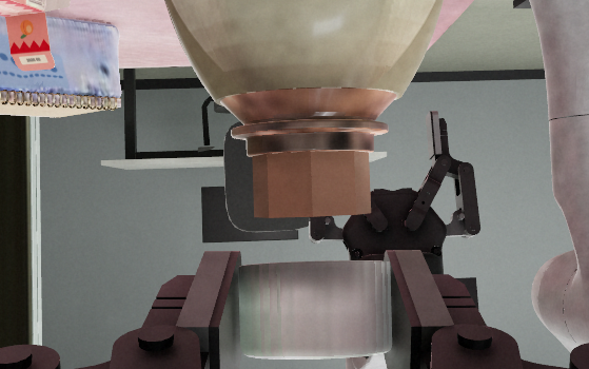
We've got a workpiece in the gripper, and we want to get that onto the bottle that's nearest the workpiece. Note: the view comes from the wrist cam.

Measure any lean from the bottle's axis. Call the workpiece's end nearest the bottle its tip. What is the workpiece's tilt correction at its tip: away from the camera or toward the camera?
The tip needs 7° toward the camera.

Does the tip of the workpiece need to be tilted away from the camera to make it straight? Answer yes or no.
no

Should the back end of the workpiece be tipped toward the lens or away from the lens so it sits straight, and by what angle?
Away from the lens, 7°
